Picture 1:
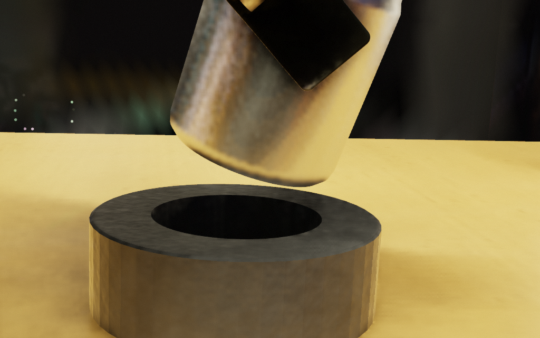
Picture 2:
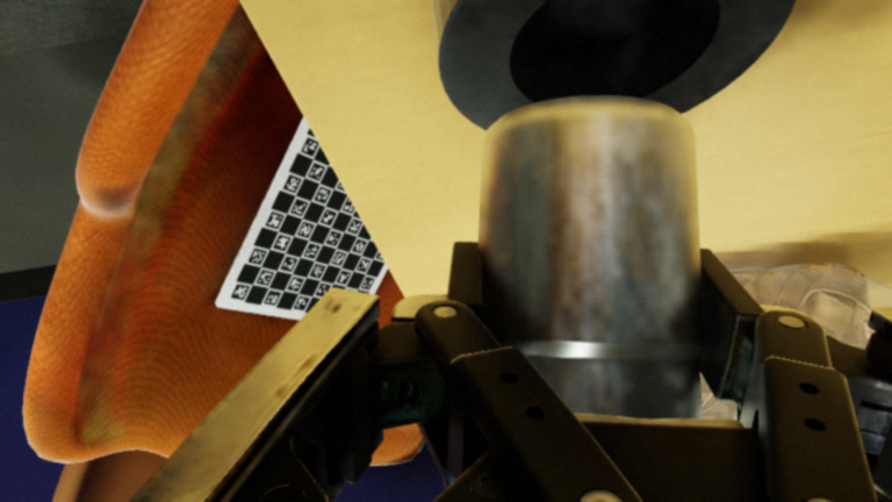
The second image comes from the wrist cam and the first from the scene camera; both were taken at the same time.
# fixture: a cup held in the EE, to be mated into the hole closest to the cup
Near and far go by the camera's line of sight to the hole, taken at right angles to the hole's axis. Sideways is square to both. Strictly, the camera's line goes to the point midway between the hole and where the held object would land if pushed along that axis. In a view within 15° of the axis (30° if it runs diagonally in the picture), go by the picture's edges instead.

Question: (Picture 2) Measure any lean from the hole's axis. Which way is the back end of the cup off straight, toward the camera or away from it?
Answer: Away from the camera, by 13.2°.

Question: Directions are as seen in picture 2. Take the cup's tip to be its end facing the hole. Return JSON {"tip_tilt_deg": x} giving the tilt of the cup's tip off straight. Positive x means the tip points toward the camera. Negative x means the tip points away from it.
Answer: {"tip_tilt_deg": 13.2}

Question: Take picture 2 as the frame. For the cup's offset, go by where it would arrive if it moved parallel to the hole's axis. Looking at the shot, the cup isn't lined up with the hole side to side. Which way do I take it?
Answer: Right

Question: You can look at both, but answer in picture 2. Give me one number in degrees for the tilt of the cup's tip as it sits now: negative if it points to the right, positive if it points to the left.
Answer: -12.9°

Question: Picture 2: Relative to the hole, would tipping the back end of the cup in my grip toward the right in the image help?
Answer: Yes

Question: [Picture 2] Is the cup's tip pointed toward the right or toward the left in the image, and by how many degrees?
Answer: Toward the right, 12.9°
